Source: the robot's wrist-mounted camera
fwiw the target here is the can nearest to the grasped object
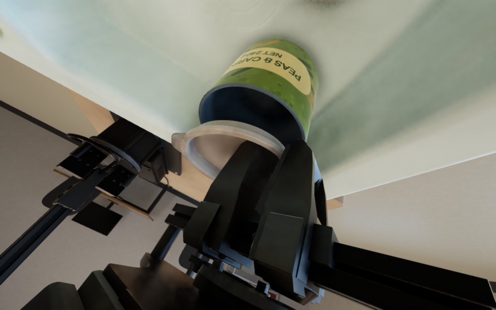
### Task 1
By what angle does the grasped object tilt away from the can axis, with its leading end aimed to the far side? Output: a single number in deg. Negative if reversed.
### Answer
-1
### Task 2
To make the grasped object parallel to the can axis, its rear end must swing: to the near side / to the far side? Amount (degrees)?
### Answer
1° to the near side
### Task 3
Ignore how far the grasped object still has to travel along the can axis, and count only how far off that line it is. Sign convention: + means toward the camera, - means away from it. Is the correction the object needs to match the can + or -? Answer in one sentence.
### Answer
The correction is +.
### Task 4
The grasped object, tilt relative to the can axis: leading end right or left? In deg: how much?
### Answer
8° left
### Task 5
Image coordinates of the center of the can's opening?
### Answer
(248, 136)
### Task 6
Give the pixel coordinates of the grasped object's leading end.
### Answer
(240, 154)
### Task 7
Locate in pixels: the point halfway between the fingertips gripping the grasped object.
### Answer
(283, 153)
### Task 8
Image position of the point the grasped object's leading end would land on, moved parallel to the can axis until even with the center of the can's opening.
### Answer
(244, 146)
